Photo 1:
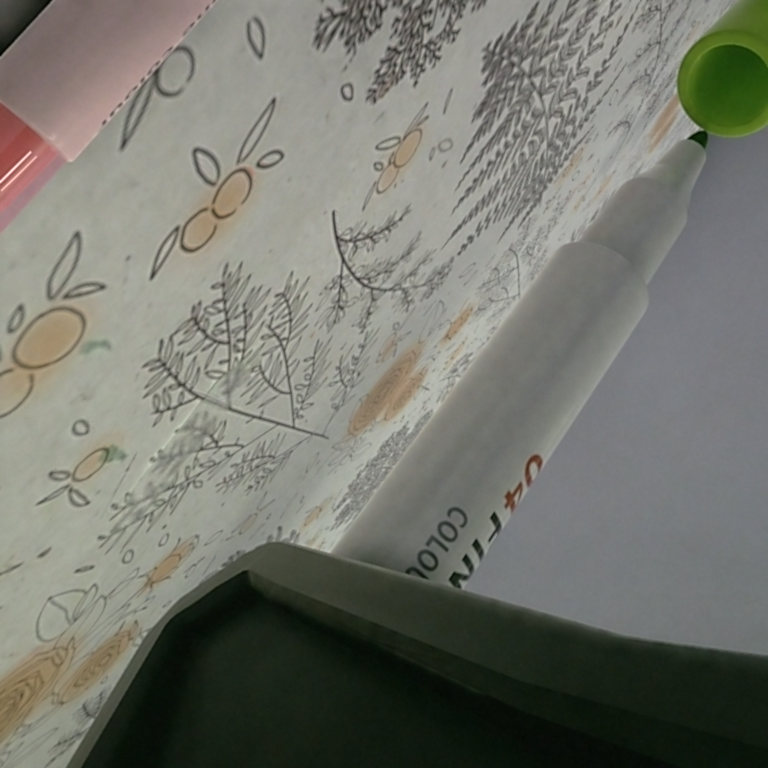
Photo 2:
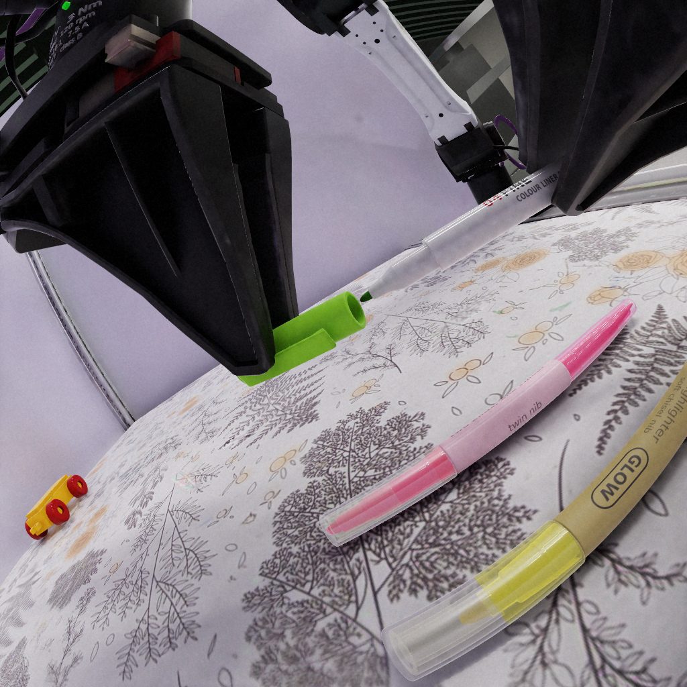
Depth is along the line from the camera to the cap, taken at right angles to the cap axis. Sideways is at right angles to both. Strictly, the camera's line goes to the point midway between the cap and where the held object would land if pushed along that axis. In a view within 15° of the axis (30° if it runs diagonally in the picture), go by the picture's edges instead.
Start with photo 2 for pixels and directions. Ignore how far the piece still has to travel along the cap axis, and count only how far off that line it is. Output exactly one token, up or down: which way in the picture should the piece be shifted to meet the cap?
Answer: down
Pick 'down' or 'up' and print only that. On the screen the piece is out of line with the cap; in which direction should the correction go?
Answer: down
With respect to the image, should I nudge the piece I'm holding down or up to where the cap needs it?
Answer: down
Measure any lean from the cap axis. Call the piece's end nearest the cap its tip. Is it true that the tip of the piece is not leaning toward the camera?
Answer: No
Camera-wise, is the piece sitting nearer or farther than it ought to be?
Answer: farther
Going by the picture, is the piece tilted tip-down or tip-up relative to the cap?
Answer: tip-down
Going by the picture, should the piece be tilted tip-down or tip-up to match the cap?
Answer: tip-up
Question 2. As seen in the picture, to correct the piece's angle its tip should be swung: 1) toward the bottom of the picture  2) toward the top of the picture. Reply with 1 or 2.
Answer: 2
